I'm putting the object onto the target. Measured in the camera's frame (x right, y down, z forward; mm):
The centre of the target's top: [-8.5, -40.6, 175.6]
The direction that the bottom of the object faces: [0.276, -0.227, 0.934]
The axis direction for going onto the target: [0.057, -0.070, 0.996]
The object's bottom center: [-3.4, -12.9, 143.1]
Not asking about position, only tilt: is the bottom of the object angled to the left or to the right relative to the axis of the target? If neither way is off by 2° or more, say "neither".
Right

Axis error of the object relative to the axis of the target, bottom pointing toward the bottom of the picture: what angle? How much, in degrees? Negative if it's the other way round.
-9

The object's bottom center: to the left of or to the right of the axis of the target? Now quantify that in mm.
7.1 mm right

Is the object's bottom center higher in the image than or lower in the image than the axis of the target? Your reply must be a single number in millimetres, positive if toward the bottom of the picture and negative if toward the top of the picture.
25.3
